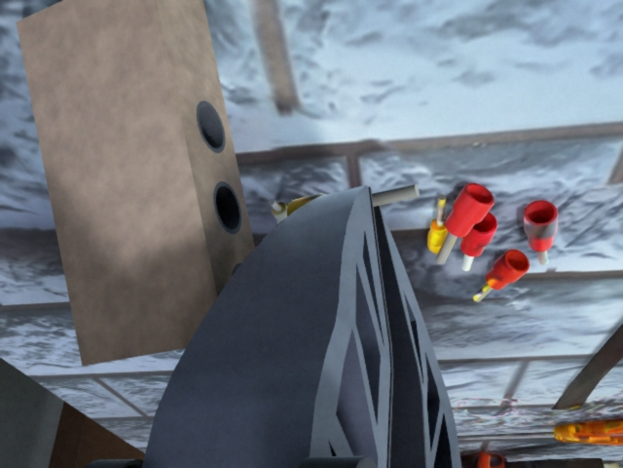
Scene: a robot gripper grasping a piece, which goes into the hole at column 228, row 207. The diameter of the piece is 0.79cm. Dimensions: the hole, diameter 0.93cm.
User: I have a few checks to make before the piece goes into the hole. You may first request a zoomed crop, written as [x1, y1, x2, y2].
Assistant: [190, 90, 450, 350]
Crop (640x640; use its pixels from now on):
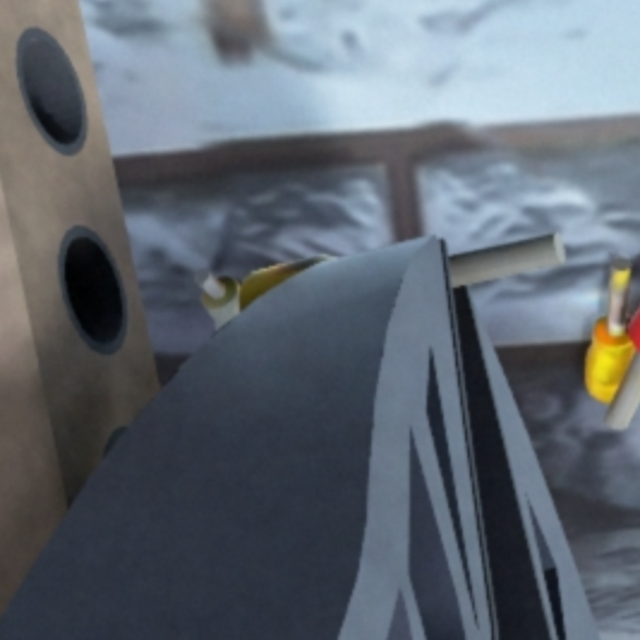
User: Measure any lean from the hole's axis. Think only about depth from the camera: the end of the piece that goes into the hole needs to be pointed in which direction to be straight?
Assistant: Toward the camera
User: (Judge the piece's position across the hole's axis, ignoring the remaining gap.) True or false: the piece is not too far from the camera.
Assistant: False
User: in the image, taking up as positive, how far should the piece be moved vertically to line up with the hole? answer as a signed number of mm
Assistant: +6 mm
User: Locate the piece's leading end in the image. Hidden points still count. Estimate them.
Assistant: (261, 316)
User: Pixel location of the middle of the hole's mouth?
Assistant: (94, 290)
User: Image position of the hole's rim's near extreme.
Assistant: (67, 295)
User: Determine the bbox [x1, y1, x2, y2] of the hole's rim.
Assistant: [64, 236, 122, 344]
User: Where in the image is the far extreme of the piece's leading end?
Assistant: (281, 310)
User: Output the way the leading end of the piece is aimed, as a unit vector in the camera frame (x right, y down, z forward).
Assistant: [-0.87, 0.20, 0.45]
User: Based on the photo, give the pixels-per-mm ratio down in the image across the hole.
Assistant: 11.9
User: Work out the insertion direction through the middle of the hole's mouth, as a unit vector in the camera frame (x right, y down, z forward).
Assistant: [-0.91, 0.21, 0.34]
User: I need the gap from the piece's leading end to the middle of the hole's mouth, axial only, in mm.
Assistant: 11
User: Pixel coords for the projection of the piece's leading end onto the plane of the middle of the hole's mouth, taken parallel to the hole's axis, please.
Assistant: (155, 342)
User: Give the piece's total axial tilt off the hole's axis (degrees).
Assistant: 7
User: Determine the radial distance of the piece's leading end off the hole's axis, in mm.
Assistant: 11
